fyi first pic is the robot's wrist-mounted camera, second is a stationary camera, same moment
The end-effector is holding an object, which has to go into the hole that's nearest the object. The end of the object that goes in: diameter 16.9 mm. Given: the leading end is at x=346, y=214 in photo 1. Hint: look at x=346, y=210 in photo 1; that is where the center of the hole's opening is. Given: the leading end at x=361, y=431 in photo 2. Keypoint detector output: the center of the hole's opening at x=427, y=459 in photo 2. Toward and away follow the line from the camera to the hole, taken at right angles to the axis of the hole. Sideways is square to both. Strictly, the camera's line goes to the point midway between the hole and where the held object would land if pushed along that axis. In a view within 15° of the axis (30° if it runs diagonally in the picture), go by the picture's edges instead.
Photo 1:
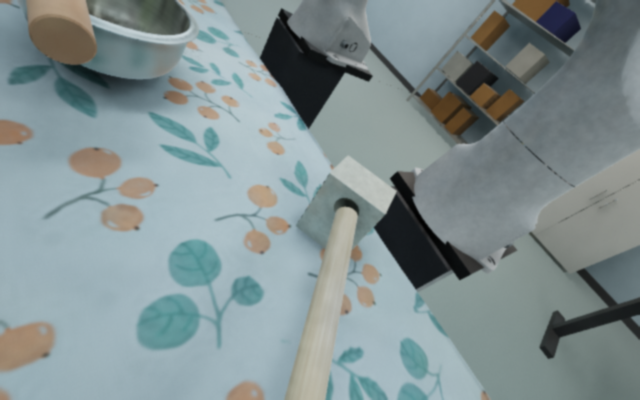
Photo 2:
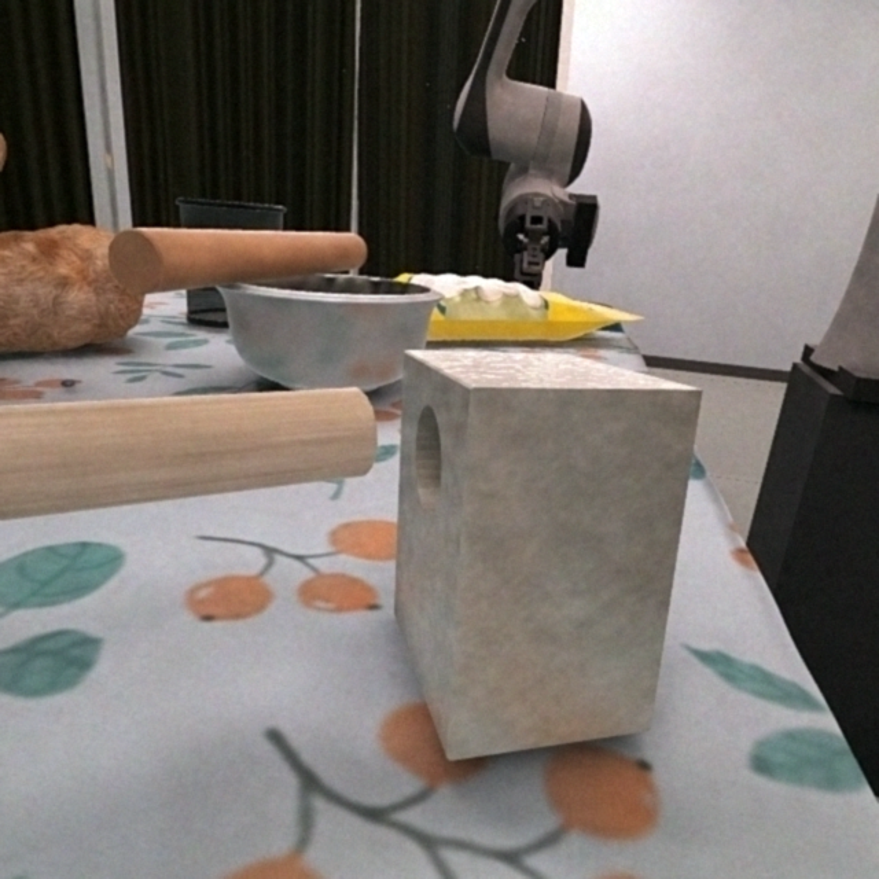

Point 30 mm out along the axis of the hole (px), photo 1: x=332, y=229
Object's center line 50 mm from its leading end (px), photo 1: x=334, y=266
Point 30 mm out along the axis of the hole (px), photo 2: x=274, y=462
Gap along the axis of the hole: 14 mm
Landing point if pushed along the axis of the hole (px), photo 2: x=431, y=431
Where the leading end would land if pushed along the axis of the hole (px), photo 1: x=352, y=206

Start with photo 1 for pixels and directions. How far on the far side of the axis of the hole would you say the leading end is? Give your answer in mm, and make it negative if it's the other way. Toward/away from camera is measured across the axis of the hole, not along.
-6

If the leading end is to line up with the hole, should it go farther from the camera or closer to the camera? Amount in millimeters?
Farther, 6 mm

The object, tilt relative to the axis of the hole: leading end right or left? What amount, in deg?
Left, 14°

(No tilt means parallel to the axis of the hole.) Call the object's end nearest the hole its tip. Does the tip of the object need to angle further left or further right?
Further right

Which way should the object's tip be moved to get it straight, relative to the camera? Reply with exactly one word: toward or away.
away

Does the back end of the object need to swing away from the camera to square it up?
No
